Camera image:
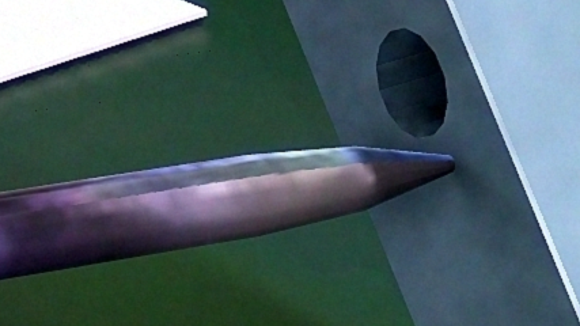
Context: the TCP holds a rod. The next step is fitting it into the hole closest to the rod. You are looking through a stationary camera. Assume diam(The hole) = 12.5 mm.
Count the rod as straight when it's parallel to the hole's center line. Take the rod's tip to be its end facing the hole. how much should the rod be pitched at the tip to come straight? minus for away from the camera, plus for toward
-2°

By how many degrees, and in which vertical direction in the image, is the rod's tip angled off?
7° down

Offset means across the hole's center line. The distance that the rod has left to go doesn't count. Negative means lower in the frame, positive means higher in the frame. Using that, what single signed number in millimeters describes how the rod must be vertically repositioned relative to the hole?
+10 mm

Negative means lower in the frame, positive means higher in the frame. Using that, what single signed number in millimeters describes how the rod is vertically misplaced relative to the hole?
-10 mm

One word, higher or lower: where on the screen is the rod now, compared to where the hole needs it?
lower

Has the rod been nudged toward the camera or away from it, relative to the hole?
Toward it
